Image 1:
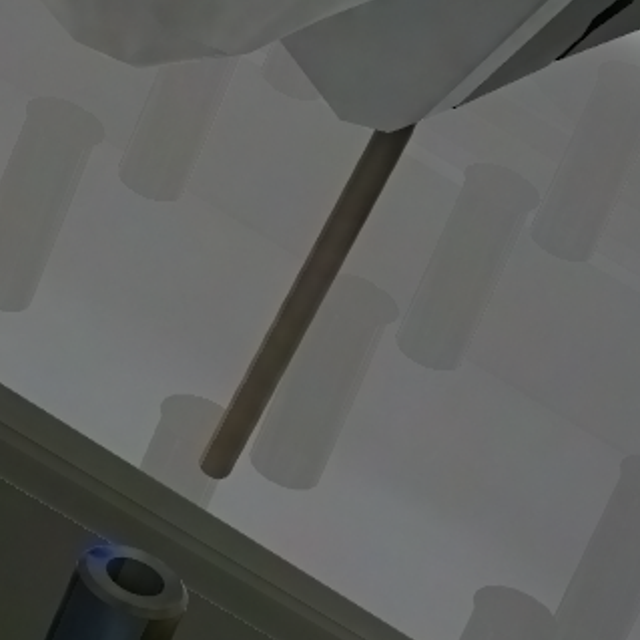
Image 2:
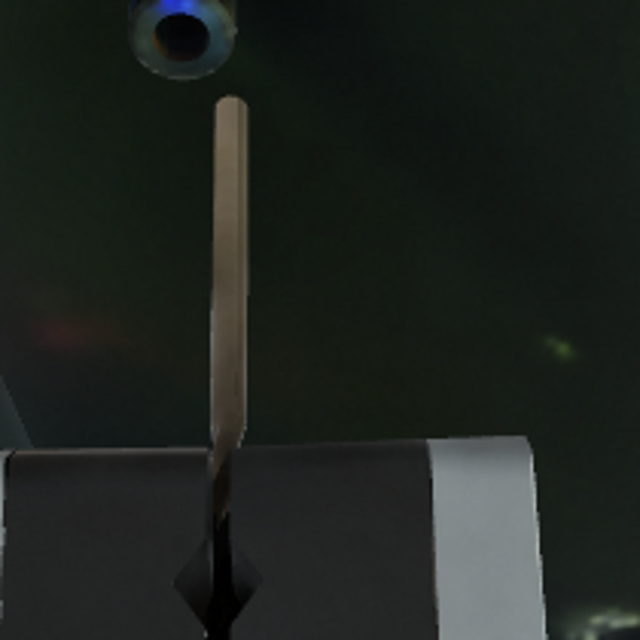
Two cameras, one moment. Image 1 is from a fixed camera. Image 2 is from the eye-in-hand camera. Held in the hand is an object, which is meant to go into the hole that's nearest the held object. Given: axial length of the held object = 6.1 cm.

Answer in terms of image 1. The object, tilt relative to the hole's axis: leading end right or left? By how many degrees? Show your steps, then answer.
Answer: Leading end at (212, 469)
20 mm back along its center line: (353, 208)
If it were straight, that would be at (333, 193)
The difference has a component of 23.9 px right
At about 17.55 px/mm, that's 23.9 / 17.55 = 1.4 mm
Its back end leans asin(1.4 / 20) = 4° that way, so its leading end points left
=> 4° left
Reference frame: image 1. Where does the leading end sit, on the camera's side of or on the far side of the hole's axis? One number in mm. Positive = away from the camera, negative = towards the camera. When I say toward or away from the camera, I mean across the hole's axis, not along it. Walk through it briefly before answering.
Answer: Image 1: leading end at (212, 469), hole at (135, 576)
Image 2: leading end at (231, 106), hole at (181, 37)
Let g be the gap along the axis, d the offset away from image 1's camera, and s the offset to the right in image 1
s ≈ 1.7 mm
In image 1 it looks 7.6 mm out along the axis: 0.85 g + 0.53 d = 7.6
In image 2 it looks 3.2 mm across the axis (right is positive): 0.87 d + 0.49 s = 3.2
Solving: g = 7.2 mm, d = 2.7 mm
=> 2.7
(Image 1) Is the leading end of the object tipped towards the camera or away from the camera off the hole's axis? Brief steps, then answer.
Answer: If it were straight, the object would be seen about 59° from end-on
It's seen about 57° from end-on
Its back end leans 59 - 57 = 2° towards the camera, so its leading end points away from the camera
=> Away
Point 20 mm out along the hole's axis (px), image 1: (253, 304)
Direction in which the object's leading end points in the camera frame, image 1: [-0.39, 0.75, 0.54]
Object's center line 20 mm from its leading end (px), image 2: (229, 333)
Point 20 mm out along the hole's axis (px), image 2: (173, 230)
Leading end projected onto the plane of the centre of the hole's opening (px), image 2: (232, 41)
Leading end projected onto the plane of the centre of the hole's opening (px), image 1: (171, 565)
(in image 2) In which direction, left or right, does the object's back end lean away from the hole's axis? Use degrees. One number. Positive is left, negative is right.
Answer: 0
